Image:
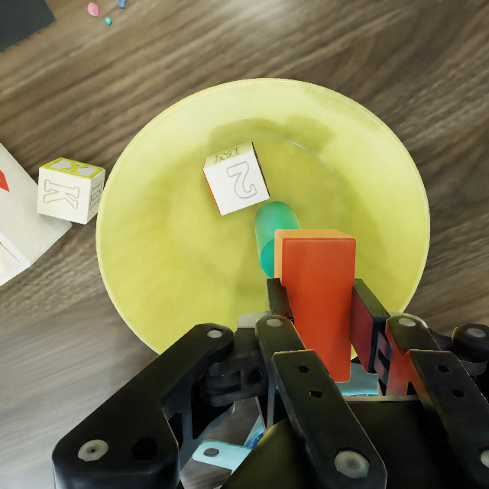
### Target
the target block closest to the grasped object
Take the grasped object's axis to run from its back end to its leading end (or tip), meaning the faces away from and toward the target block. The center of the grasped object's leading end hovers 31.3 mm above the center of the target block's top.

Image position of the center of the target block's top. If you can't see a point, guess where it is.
[286, 260]
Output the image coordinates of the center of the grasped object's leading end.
[304, 292]
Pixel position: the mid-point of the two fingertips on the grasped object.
[311, 300]
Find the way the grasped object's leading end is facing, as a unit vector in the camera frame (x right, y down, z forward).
[-0.02, -0.15, 0.99]
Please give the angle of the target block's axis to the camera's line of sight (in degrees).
27°
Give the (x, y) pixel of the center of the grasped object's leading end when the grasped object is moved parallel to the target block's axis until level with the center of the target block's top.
[294, 263]
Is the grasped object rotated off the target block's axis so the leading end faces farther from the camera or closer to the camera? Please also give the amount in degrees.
Farther, 14°
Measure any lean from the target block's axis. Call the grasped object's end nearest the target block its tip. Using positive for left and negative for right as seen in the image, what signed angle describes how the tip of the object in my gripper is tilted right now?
4°
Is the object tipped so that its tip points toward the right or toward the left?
Its tip points toward the left.
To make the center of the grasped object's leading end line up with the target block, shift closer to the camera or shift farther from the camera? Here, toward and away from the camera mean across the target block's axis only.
Closer
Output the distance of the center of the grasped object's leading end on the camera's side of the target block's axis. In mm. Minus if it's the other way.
-3.1
